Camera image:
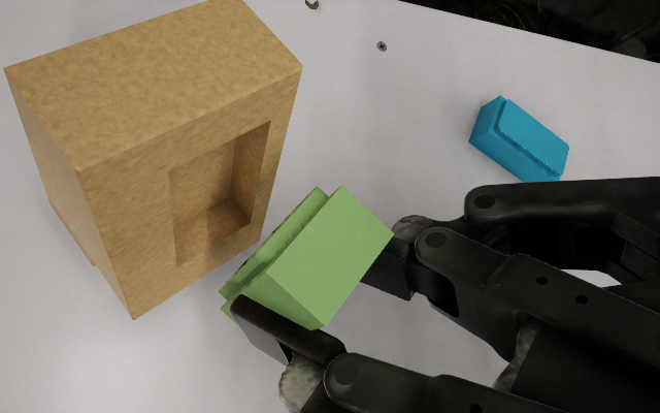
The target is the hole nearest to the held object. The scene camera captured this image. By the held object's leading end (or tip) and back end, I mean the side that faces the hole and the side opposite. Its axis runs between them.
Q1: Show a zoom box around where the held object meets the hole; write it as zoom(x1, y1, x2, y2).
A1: zoom(120, 40, 440, 360)
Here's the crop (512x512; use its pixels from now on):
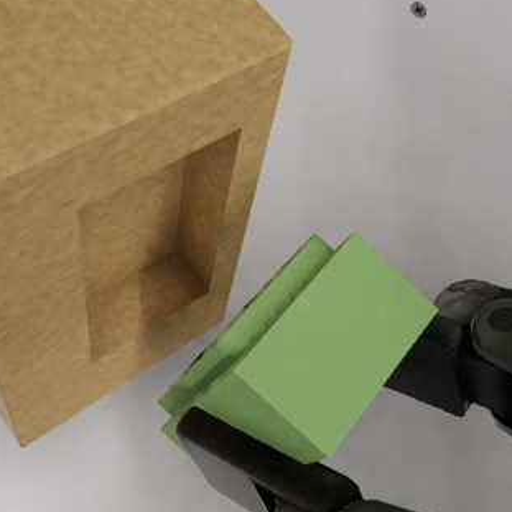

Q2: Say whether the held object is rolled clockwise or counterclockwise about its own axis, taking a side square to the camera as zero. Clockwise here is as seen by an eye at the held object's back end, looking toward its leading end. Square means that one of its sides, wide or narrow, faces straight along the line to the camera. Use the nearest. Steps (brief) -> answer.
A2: Across its leading end, its midline runs from [179, 378] to [269, 280]
Square to the camera, that would run from [178, 379] to [273, 276]
So it's rolled about 20° clockwise
Answer: clockwise

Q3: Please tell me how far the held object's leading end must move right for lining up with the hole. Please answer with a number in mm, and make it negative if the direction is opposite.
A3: -2.5

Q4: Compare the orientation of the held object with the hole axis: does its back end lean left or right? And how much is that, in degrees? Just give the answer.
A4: 9 degrees right

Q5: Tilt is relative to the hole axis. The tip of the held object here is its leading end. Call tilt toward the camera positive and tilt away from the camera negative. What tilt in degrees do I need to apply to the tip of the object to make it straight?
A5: -16°

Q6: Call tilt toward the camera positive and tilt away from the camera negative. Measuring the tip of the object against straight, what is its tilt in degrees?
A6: +16°

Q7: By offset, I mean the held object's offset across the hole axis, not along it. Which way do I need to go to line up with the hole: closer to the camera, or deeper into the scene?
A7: Deeper into the scene.

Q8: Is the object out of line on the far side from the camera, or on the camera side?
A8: On the camera side, 4.5 mm.
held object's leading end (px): [226, 327]
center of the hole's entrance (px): [157, 260]
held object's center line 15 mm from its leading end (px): [284, 379]
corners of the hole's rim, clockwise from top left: [76, 209], [241, 127], [208, 292], [91, 363]
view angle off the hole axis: 67 degrees
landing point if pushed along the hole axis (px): [161, 245]
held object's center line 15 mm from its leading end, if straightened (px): [274, 388]
